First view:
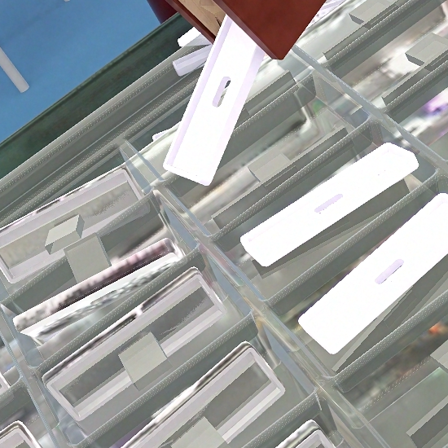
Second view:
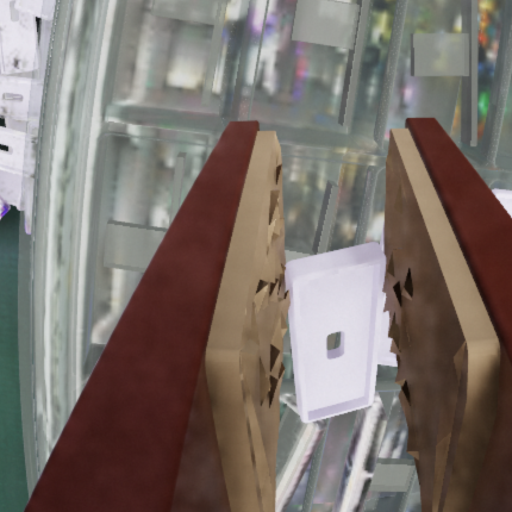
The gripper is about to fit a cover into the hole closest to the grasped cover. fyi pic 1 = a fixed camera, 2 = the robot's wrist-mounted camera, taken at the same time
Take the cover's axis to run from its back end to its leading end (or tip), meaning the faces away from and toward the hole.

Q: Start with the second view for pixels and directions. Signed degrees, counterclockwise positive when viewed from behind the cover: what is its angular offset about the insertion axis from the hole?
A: +18
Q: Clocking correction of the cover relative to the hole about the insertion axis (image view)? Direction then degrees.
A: CW 18 deg
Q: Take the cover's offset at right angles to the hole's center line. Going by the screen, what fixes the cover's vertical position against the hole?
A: Bring it higher
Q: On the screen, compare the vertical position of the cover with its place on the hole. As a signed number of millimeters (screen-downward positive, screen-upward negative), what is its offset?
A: +1.6 mm
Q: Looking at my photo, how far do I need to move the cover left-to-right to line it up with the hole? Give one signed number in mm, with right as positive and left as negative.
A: -1.3 mm
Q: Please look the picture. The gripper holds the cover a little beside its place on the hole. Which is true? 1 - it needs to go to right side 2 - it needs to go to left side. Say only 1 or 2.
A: 2
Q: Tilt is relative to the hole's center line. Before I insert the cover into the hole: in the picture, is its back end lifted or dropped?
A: Dropped
